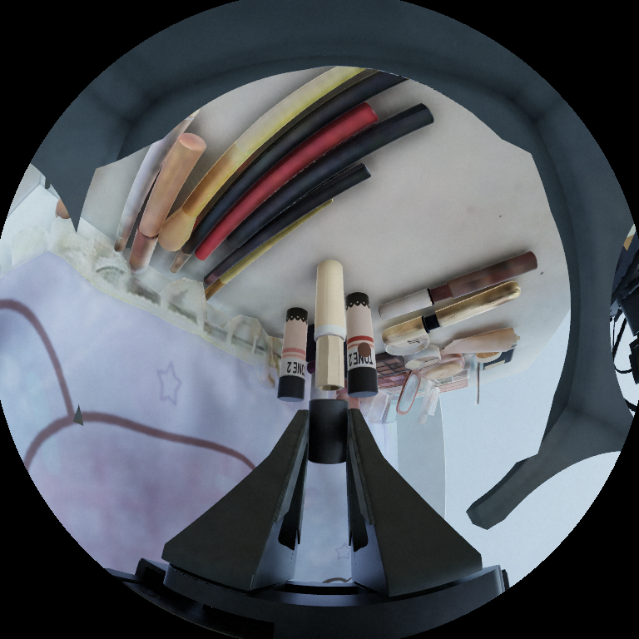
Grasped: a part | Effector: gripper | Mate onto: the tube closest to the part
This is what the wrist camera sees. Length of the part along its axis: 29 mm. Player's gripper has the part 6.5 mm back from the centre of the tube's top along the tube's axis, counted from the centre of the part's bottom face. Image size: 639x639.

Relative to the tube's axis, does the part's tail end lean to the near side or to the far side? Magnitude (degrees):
8° to the far side
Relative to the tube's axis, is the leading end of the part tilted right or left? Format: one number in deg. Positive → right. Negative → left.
0
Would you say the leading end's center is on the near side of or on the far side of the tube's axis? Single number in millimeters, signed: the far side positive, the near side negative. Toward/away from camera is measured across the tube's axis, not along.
-2.1
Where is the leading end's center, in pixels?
(328, 400)
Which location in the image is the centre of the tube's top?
(329, 388)
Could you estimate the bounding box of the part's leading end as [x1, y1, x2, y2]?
[309, 398, 348, 401]
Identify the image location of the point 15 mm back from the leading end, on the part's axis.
(328, 431)
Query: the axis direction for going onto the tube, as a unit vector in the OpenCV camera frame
[0.02, -0.85, 0.52]
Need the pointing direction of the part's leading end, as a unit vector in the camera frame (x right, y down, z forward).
[0.02, -0.91, 0.40]
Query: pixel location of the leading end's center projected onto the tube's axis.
(329, 400)
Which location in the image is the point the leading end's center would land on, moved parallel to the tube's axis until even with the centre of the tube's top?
(328, 386)
